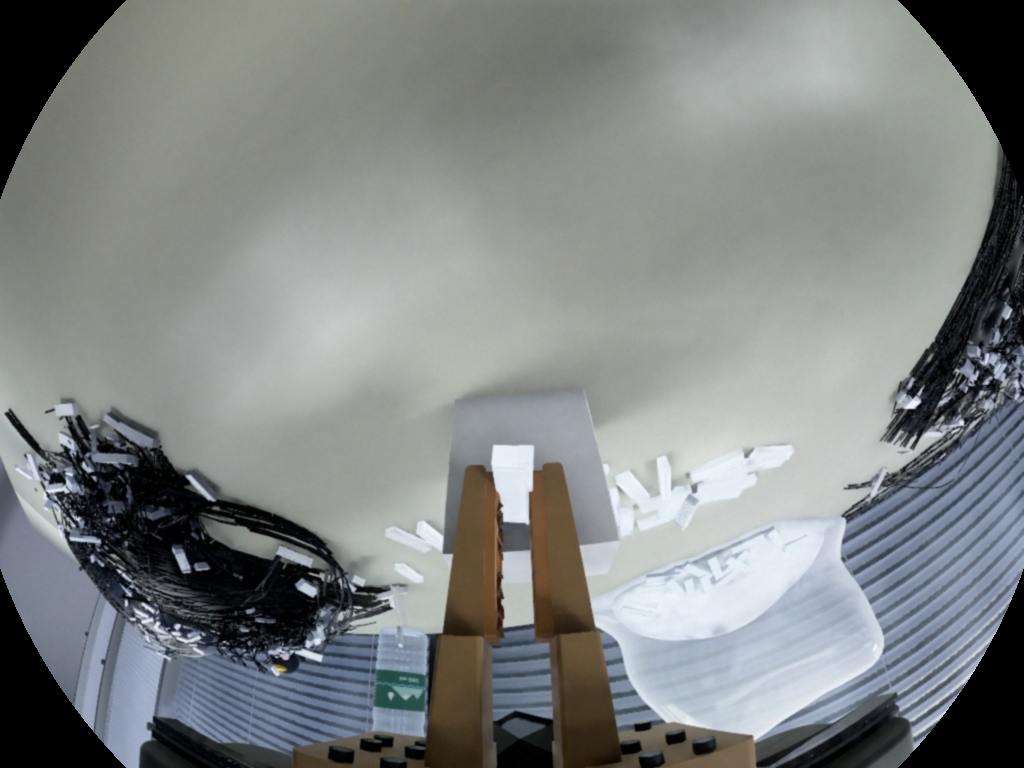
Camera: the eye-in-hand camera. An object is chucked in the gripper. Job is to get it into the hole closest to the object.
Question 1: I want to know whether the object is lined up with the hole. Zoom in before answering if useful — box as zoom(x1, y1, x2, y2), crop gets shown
zoom(450, 430, 600, 580)
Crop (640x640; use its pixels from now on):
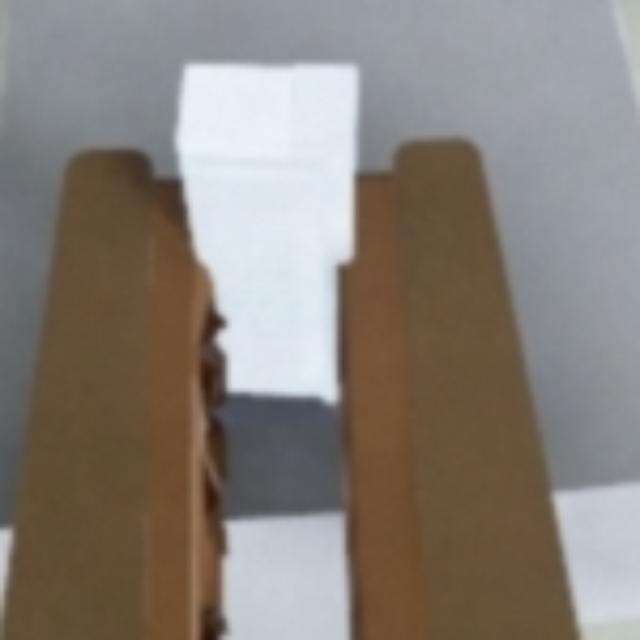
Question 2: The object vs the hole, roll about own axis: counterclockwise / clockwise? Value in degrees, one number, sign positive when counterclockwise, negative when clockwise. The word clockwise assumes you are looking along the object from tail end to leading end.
-7
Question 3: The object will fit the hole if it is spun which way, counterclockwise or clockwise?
counterclockwise
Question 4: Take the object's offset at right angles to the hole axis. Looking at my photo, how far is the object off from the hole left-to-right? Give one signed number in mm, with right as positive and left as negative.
+1.8 mm
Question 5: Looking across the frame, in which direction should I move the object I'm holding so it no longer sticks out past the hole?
To the left.
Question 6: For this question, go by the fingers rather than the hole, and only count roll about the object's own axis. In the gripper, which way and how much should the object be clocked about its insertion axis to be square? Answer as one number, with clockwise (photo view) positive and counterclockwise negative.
-5°
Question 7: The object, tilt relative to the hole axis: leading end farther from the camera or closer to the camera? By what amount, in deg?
8° farther
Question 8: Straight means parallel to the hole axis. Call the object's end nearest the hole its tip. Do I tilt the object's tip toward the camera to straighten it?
Yes.
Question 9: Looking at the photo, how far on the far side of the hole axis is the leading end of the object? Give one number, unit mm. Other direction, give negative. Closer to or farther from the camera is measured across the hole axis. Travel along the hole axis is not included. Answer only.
-3.4
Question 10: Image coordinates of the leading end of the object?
[284, 364]
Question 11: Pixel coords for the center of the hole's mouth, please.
[256, 378]
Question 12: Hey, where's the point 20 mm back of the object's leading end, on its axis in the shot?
[274, 220]
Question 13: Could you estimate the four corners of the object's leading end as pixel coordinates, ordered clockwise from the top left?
[223, 324], [350, 330], [346, 404], [217, 398]
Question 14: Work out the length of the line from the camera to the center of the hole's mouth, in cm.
10.5 cm
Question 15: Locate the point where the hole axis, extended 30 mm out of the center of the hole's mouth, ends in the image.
[212, 96]
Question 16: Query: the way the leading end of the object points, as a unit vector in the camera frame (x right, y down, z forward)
[0.03, 0.65, 0.76]
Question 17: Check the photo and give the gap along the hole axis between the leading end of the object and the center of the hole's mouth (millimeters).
7.7
